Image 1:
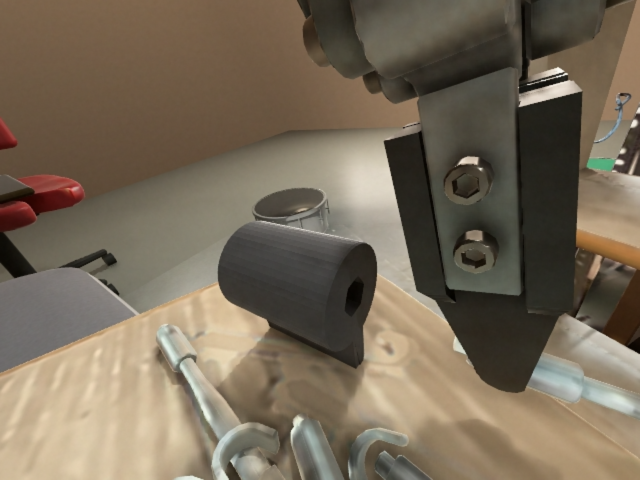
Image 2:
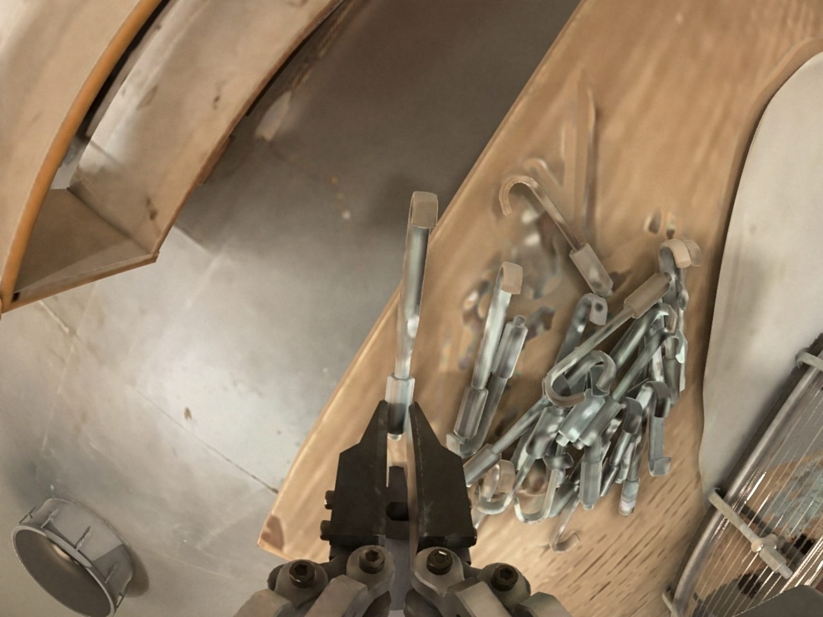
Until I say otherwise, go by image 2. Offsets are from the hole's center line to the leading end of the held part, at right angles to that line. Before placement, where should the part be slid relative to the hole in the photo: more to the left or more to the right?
It should be slid more to the right.

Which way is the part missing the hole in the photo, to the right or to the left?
It's missing it to the left.

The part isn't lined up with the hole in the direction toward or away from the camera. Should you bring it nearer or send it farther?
Nearer

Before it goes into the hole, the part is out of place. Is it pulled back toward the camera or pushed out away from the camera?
Pushed out
